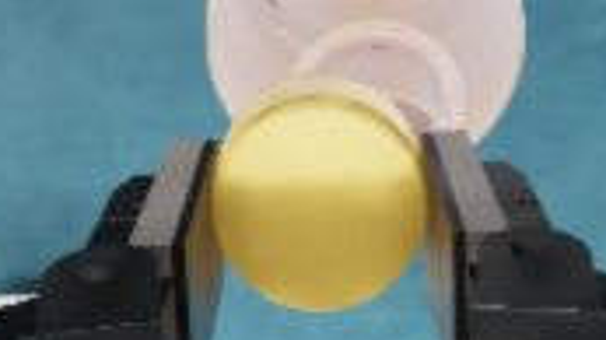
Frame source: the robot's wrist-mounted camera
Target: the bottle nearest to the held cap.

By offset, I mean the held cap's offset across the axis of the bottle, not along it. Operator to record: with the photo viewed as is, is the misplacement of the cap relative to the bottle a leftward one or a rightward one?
Leftward

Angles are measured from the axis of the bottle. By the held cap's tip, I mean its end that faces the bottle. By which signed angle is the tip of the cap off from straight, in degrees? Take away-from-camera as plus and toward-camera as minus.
+16.1°

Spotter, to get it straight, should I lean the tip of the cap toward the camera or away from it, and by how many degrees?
Toward the camera, 16.1°

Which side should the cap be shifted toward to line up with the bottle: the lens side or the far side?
the far side

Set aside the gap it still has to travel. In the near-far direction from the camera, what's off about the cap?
It's too near the camera.

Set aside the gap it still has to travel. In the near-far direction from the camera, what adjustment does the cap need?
Move it farther from the camera.
